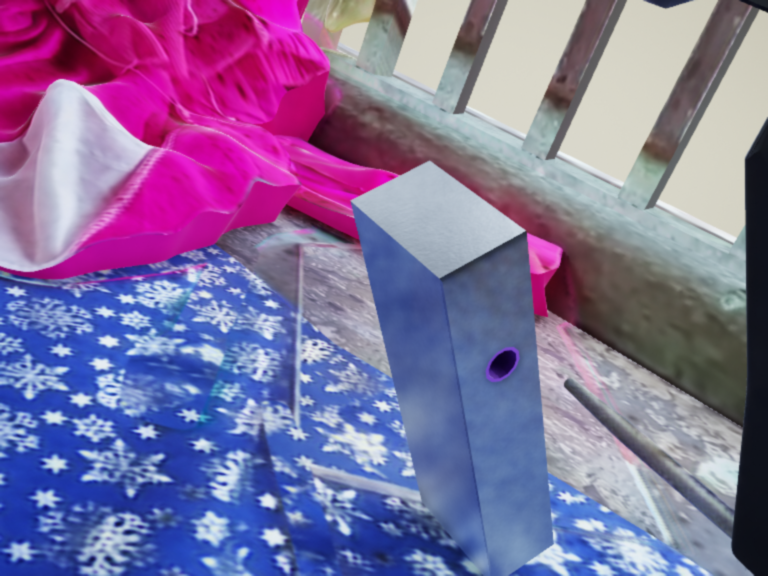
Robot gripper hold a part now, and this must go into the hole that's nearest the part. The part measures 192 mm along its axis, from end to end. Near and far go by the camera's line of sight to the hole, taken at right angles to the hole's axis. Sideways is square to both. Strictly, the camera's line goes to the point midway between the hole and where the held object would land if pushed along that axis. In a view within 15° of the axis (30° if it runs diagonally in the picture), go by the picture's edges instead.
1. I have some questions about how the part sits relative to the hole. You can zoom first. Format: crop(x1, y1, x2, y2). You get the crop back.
crop(450, 270, 680, 500)
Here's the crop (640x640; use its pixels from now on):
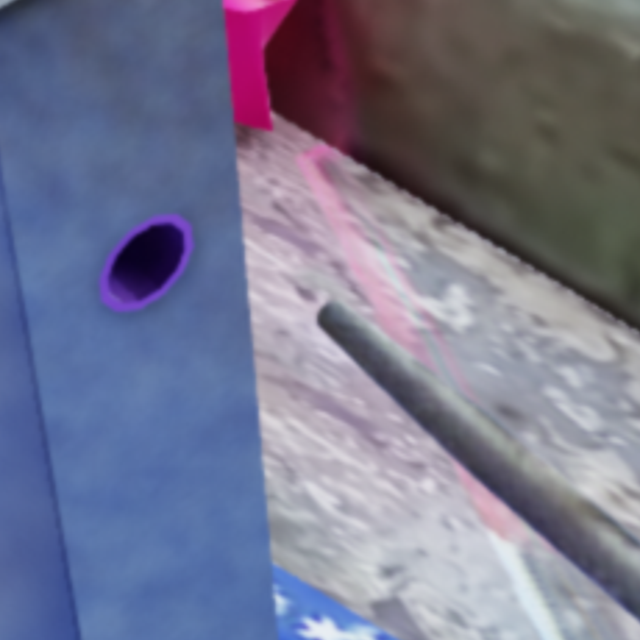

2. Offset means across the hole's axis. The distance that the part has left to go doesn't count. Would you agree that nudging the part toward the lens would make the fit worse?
No

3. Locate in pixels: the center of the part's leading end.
[323, 308]

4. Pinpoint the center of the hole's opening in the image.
[146, 263]

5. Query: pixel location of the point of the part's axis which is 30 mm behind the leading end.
[592, 540]

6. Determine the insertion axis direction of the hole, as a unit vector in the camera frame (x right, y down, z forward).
[-0.52, -0.50, 0.69]

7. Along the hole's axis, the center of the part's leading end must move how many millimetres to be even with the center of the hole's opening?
14 mm

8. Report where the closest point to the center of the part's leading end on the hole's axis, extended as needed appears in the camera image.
[255, 362]

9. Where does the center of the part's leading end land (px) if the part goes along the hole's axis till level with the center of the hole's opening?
[213, 212]
